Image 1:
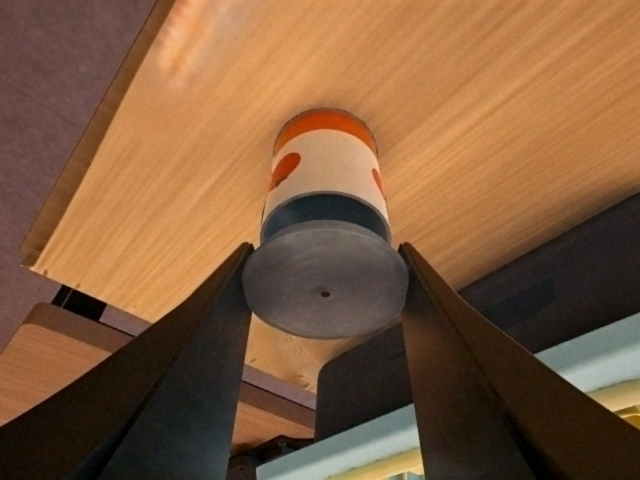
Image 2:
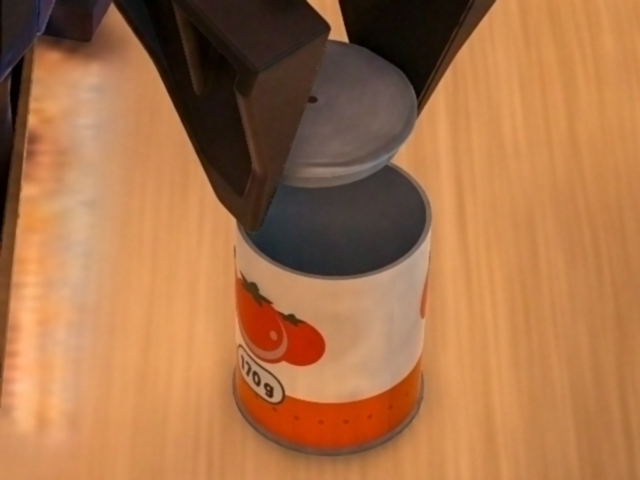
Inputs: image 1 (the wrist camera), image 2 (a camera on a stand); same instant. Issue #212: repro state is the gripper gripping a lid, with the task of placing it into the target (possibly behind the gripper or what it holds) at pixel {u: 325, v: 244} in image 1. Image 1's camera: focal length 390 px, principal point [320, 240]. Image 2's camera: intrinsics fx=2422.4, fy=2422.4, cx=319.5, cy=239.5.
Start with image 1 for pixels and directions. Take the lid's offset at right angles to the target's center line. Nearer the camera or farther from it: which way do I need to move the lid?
Farther from it.
